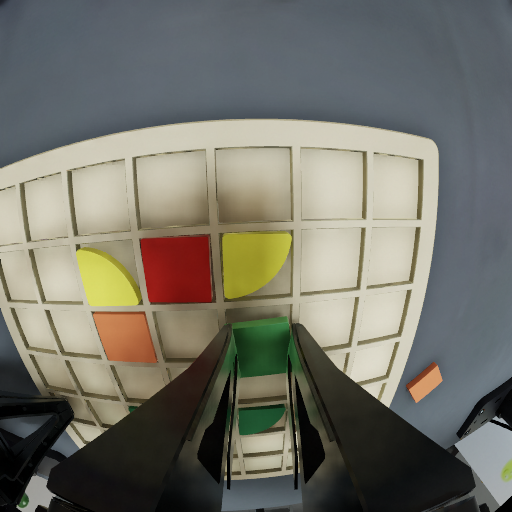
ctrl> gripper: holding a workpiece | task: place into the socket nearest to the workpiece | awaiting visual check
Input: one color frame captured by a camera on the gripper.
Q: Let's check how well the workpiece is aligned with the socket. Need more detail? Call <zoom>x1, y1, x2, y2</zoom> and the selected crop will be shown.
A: <zoom>190, 270, 330, 410</zoom>
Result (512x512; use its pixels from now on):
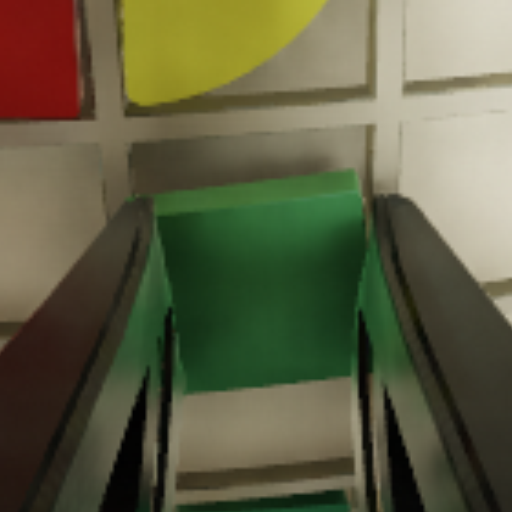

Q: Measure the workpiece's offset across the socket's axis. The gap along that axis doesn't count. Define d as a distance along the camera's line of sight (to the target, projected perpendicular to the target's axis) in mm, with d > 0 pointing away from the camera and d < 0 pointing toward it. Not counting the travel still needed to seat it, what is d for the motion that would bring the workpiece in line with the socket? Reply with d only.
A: -3

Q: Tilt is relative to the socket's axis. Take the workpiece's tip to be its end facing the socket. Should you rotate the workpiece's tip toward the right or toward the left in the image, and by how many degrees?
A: Toward the left, 6.3°

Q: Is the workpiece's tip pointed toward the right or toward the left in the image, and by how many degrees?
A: Toward the right, 6.3°

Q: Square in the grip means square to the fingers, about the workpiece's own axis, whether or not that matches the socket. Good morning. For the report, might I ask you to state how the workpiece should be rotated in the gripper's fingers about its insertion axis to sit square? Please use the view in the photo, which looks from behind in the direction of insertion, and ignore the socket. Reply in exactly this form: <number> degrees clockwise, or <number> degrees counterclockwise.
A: 7.6 degrees clockwise

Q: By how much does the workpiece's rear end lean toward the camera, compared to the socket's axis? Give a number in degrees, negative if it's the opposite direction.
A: 1.8

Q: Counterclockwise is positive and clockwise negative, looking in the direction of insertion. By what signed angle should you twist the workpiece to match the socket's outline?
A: -7.0°

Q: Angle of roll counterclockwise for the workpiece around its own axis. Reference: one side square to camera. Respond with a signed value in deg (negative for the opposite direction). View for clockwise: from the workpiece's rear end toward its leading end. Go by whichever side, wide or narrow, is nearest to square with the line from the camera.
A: 8.9

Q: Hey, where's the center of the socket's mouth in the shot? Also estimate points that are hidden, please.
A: [255, 237]

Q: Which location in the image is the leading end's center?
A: [255, 277]

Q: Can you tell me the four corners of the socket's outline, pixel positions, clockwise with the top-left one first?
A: [127, 142], [373, 124], [366, 315], [147, 334]

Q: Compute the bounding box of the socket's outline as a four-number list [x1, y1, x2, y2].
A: [127, 124, 373, 334]

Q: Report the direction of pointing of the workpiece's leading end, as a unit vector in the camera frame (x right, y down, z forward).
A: [0.02, -0.26, 0.96]

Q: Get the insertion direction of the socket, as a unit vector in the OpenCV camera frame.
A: [-0.09, -0.28, 0.96]

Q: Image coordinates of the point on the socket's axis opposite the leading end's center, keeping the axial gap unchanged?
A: [258, 253]
